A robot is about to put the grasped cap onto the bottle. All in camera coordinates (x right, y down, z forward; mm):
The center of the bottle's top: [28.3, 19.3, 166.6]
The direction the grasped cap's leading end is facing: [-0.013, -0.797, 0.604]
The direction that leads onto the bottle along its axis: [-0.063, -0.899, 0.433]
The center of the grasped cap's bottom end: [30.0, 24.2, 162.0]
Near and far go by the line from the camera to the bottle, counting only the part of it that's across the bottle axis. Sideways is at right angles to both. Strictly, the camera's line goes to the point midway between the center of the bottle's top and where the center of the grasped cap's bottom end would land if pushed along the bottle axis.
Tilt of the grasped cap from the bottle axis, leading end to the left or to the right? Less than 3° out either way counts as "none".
none
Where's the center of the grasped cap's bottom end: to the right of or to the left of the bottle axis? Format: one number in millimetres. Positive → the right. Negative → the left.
1.6
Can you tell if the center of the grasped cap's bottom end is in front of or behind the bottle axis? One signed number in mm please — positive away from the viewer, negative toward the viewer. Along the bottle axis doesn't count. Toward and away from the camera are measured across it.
-1.7
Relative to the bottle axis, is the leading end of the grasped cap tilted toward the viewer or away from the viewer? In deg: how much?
away, 12°
